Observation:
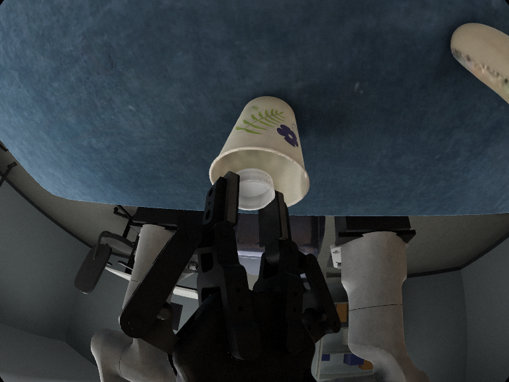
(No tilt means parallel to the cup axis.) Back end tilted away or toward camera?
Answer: toward
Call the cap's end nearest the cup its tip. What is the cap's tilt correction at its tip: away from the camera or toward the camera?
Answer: The tip needs 5.3° toward the camera.
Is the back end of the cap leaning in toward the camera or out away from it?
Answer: toward
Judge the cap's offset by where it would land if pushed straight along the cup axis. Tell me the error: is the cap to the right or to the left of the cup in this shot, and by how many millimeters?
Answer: To the left, 6 millimeters
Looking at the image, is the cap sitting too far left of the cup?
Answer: Yes
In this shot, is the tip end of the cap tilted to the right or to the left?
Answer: It's tilted to the left.
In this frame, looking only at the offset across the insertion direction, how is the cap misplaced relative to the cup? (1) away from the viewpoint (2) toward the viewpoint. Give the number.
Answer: 2
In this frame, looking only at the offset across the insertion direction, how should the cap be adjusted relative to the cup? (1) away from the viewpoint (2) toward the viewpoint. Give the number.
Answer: 1
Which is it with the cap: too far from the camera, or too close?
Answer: Too close to the camera, 5 mm.
